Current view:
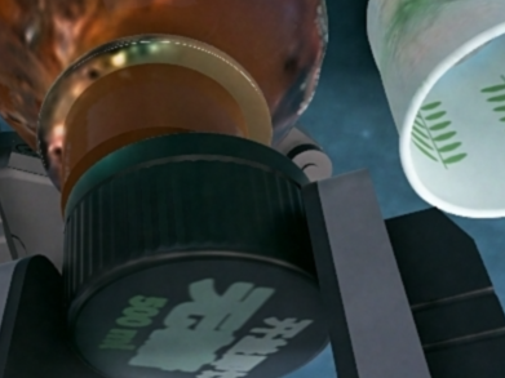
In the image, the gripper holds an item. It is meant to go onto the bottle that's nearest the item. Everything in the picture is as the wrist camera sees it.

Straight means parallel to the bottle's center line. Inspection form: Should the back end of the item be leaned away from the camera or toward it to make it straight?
The back end should be leaned 9° toward the camera.

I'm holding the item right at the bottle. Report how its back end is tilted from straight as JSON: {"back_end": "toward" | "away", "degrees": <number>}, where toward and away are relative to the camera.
{"back_end": "away", "degrees": 9}

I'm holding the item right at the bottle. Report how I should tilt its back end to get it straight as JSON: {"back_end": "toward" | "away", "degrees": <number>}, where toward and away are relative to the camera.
{"back_end": "toward", "degrees": 9}

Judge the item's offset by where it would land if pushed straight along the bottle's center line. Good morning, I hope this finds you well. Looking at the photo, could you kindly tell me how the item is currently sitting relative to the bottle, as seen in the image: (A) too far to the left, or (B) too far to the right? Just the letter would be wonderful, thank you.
B
